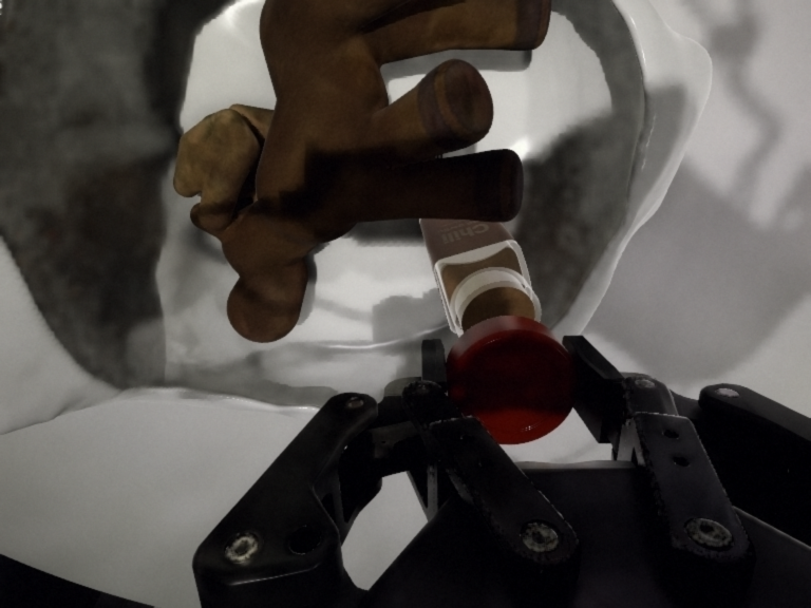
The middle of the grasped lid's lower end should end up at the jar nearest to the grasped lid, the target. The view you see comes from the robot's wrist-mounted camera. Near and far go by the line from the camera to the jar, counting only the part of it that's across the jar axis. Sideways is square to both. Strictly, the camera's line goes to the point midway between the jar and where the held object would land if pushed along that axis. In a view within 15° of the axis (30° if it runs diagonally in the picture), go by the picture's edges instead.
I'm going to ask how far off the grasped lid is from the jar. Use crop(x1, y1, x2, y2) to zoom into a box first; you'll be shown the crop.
crop(420, 260, 630, 470)
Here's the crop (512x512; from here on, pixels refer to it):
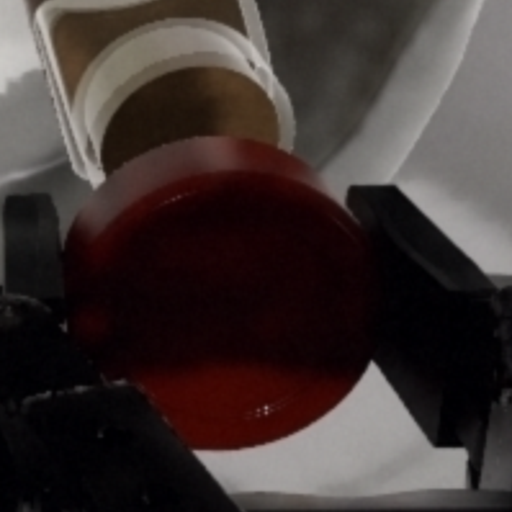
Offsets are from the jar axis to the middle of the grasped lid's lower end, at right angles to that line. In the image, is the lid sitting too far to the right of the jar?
No
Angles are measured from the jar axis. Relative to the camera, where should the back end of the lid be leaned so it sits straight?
Away from the camera
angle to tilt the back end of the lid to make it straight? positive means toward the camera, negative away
-12°
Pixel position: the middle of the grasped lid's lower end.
[206, 272]
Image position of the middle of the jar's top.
[191, 146]
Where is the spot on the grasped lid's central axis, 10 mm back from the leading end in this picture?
[220, 304]
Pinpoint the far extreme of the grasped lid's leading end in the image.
[260, 387]
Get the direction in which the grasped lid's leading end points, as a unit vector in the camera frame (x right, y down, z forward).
[0.02, -0.31, 0.95]
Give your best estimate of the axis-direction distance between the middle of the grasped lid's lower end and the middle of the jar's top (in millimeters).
36
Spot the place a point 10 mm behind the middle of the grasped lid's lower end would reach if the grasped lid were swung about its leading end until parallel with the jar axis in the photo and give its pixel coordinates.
[225, 315]
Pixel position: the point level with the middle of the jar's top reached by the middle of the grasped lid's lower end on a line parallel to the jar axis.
[153, 149]
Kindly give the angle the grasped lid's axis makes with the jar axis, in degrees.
12
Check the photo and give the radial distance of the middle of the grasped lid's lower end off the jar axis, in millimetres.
7
